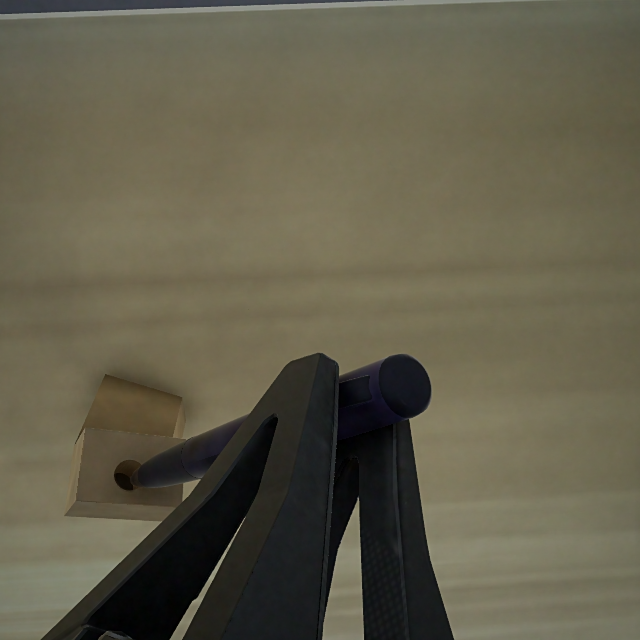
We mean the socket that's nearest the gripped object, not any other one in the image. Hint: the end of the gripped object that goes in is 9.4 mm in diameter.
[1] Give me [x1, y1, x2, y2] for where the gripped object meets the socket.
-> [80, 430, 180, 530]
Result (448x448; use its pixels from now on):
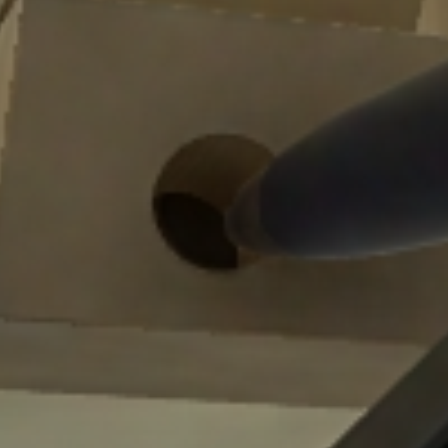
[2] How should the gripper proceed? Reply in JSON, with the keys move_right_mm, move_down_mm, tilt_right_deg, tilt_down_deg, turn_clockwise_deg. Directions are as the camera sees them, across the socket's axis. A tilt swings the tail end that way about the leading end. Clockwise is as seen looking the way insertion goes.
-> {"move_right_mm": -1.9, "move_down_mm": -1.5, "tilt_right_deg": -9, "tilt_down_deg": -5, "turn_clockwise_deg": 0}
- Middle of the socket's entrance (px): (223, 201)
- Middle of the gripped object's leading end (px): (247, 222)
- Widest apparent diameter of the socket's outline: 141 px
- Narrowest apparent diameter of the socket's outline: 137 px
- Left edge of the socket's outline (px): (153, 191)
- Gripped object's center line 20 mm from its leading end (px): (360, 183)
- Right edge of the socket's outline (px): (292, 211)
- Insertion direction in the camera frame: [-0.47, 0.45, 0.76]
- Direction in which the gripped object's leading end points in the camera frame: [-0.60, 0.32, 0.73]
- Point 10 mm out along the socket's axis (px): (257, 165)
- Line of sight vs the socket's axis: 20°
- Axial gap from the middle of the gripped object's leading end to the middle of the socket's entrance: 0.4 mm
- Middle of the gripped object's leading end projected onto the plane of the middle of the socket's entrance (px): (246, 224)
